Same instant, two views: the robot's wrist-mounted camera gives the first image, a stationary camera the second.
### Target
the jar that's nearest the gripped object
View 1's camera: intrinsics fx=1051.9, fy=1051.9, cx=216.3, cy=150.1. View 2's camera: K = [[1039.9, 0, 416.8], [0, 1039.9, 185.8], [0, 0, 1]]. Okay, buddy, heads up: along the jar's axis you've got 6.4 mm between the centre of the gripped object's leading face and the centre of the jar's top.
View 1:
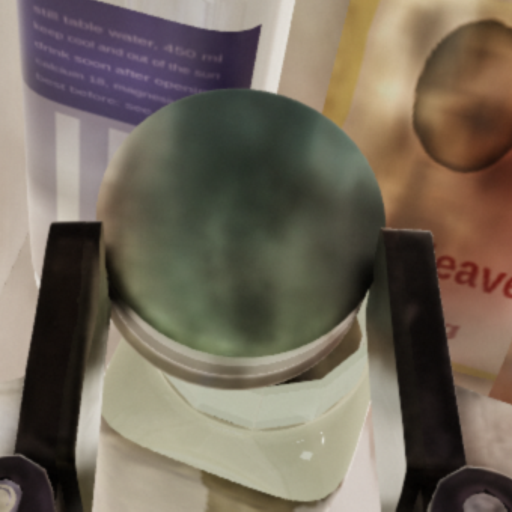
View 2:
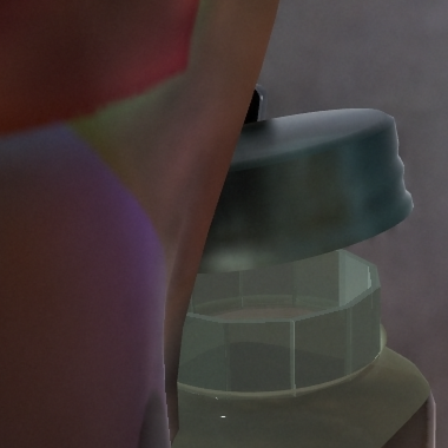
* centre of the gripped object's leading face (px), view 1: (232, 253)
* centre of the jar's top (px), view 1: (267, 286)
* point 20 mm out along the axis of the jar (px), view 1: (283, 216)
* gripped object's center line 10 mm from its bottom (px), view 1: (237, 228)
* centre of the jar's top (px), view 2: (263, 277)
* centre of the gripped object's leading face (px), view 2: (283, 229)
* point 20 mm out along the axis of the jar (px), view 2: (260, 160)
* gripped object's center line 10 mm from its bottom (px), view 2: (270, 172)
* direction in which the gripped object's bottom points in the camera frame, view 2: [0.17, 0.96, 0.22]
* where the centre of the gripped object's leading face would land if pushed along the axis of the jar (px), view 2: (283, 265)
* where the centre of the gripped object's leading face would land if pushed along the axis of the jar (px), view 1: (228, 274)
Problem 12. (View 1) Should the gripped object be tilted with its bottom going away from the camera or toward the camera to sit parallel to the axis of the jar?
toward
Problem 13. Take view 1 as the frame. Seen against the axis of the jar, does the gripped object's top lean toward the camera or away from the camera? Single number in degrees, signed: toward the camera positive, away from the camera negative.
11.2
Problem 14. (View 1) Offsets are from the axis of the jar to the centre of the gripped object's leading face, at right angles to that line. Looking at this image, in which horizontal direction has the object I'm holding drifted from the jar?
To the left.
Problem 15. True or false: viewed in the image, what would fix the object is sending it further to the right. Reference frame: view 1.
True
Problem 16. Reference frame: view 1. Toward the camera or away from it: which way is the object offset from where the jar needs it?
Away
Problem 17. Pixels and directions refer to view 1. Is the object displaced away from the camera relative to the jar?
Yes
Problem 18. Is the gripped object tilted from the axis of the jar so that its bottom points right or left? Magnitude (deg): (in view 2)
10.6° right
